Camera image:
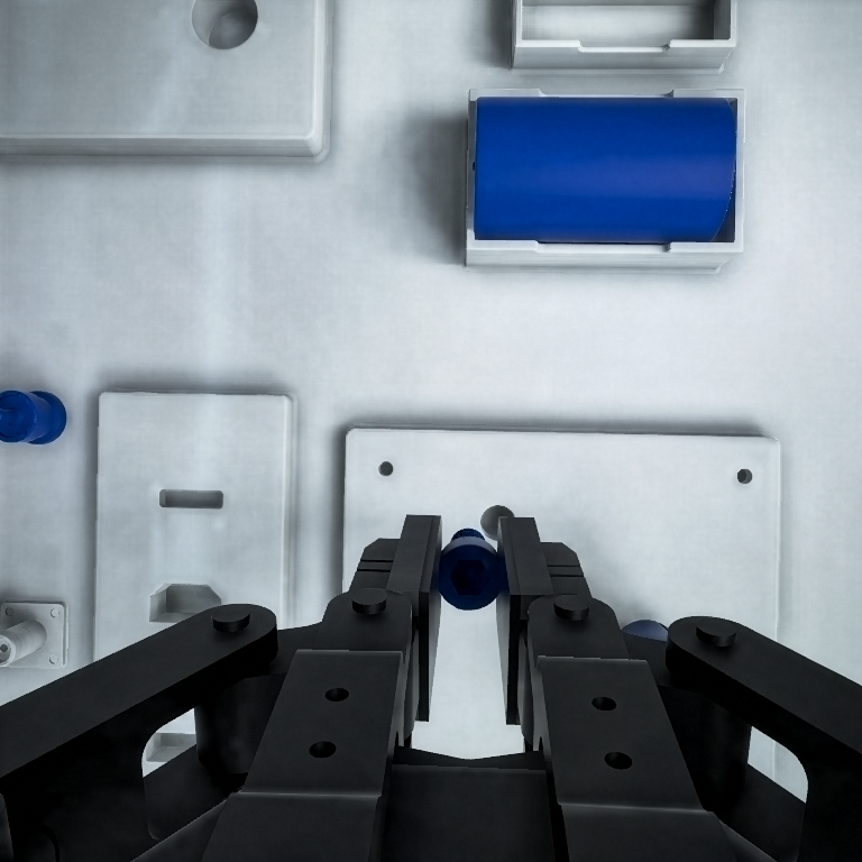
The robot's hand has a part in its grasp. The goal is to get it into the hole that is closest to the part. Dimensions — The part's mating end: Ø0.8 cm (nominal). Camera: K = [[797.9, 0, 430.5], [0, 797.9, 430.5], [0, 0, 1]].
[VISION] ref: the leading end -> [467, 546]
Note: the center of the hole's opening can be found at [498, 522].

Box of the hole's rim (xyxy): [480, 505, 515, 540]
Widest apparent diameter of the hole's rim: 35 px
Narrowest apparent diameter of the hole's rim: 34 px
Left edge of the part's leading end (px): [449, 545]
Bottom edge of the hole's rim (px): [498, 540]
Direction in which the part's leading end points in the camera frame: [0.04, -0.07, 1.00]
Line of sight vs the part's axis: 12°
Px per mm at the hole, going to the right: 3.9
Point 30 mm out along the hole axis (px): [503, 537]

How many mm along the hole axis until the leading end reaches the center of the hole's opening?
Can't tell exactly when looking along the axis: roughly 12 to 33 mm. A side view would settle it.
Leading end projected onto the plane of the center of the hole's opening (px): [467, 531]

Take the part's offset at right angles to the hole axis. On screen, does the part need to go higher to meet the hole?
Yes

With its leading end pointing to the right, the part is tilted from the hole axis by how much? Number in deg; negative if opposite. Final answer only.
-1

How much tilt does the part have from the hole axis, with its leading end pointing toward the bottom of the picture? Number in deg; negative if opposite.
-4

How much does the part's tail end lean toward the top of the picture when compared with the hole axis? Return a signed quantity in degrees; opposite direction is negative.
-4

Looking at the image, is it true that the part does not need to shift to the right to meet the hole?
No

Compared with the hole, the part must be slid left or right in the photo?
Right
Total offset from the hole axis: 8 mm
